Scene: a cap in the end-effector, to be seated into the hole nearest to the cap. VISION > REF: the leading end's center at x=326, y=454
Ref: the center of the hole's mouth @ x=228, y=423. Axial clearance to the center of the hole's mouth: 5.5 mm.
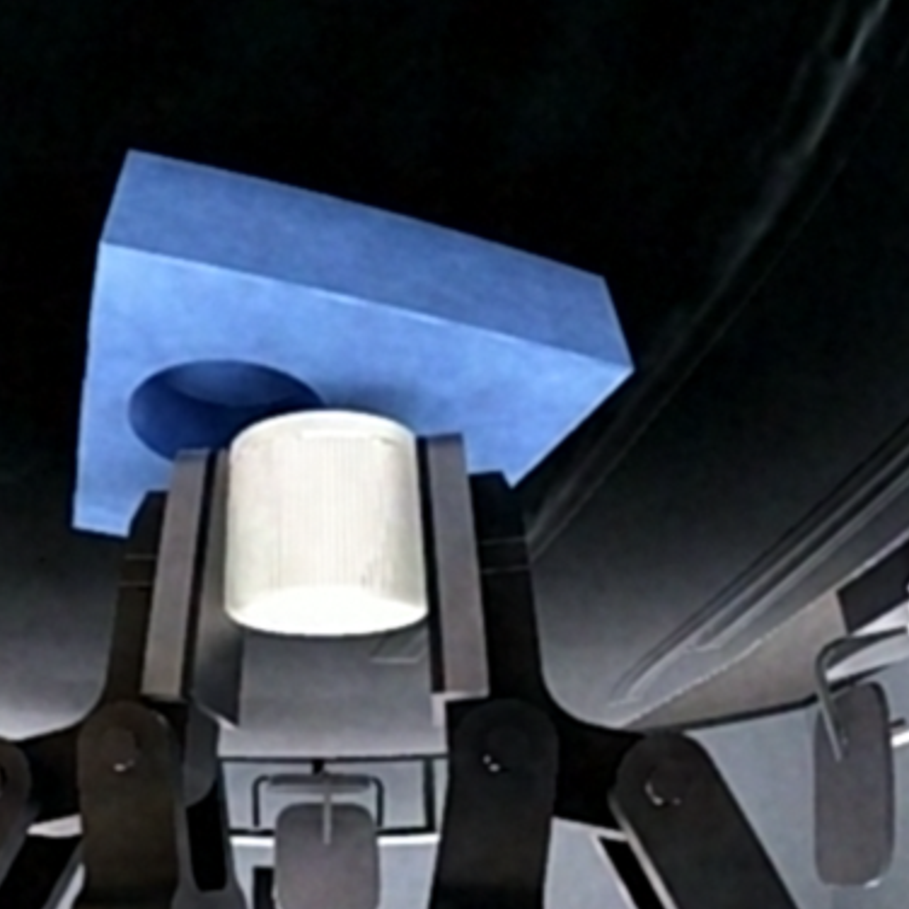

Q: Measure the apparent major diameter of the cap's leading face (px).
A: 189 px

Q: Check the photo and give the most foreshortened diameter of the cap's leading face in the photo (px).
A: 79 px

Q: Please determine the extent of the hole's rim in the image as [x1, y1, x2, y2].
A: [127, 359, 330, 474]

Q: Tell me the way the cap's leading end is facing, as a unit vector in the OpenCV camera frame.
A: [-0.01, -0.88, 0.47]

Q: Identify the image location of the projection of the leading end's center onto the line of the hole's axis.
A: x=226, y=453

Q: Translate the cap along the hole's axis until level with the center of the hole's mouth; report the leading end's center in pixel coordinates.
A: x=325, y=424

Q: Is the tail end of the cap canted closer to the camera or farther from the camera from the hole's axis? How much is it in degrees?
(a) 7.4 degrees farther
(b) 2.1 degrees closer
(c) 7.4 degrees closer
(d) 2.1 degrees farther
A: a

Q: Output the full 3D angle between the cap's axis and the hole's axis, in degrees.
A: 7.4 degrees
